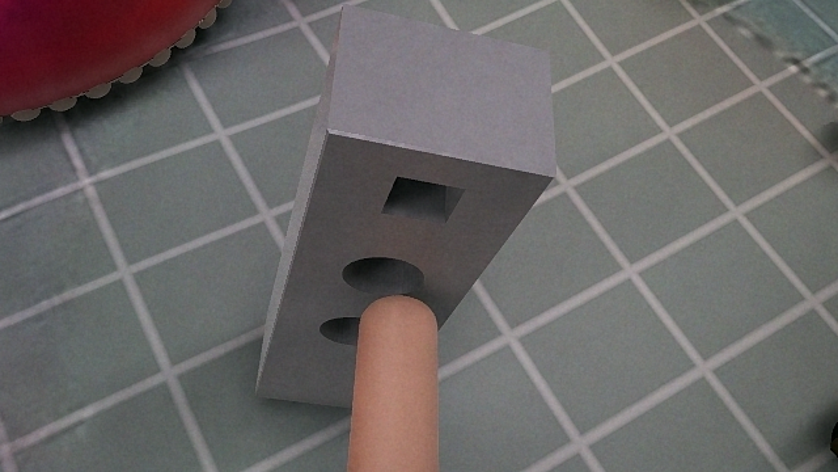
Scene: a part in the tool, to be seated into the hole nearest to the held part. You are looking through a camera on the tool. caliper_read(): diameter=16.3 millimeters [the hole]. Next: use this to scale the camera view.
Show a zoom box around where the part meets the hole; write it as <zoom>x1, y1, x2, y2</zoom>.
<zoom>240, 182, 530, 472</zoom>
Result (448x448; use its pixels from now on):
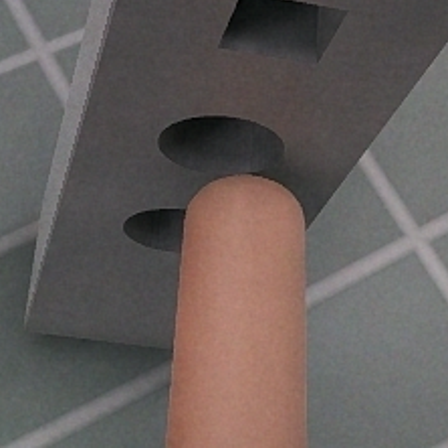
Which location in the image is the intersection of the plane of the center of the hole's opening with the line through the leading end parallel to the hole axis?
[247, 175]
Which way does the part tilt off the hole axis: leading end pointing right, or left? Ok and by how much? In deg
1 degree left
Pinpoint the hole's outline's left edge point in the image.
[157, 142]
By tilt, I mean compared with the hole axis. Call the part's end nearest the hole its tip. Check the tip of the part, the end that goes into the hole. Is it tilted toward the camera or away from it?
Away from it
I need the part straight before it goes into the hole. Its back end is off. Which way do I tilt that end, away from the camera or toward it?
Away from the camera.
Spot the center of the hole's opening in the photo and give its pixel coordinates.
[221, 146]
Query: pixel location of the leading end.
[245, 203]
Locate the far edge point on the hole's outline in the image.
[220, 174]
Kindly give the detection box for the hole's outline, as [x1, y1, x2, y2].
[158, 115, 284, 174]
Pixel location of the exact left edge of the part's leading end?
[192, 200]
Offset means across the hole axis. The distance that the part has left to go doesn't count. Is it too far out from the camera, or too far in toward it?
Too far out from the camera, 8 mm.
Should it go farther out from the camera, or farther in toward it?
Farther in toward the camera, 8 mm.
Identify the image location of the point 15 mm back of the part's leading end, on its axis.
[242, 294]
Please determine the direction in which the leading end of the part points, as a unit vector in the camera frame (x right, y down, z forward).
[0.01, -0.67, 0.74]
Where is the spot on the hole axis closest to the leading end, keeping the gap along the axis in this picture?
[219, 175]
